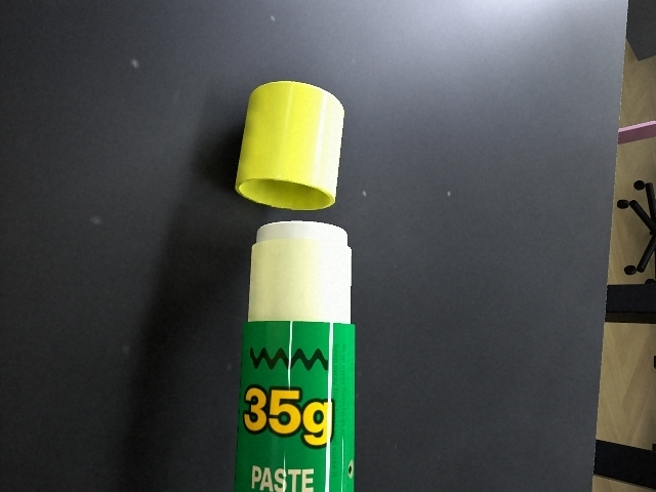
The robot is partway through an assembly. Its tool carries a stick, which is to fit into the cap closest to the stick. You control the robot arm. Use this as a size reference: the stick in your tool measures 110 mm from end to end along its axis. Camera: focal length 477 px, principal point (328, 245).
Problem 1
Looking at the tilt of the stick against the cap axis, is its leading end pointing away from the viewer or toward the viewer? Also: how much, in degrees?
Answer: 1 deg away
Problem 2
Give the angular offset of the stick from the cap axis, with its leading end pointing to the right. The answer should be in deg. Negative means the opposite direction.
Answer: -5
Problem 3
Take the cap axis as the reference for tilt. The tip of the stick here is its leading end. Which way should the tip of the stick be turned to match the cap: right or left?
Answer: Right
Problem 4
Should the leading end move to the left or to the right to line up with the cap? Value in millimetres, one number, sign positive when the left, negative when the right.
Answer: 6.2
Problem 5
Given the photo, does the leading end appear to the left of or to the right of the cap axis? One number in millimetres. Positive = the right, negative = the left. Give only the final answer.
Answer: 6.2
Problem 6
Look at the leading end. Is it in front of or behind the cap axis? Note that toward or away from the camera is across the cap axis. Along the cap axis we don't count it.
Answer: In front
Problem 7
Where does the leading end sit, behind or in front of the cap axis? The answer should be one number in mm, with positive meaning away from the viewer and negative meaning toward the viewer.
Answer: -10.3
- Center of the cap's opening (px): (285, 195)
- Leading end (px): (302, 232)
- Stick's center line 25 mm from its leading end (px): (299, 323)
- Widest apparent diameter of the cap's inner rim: 92 px
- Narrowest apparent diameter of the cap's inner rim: 26 px
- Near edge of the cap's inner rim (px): (285, 180)
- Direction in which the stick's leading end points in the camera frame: [0.02, -0.98, 0.21]
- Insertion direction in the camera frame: [0.11, -0.97, 0.20]
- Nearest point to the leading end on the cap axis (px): (279, 236)
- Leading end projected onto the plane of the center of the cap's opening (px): (307, 188)
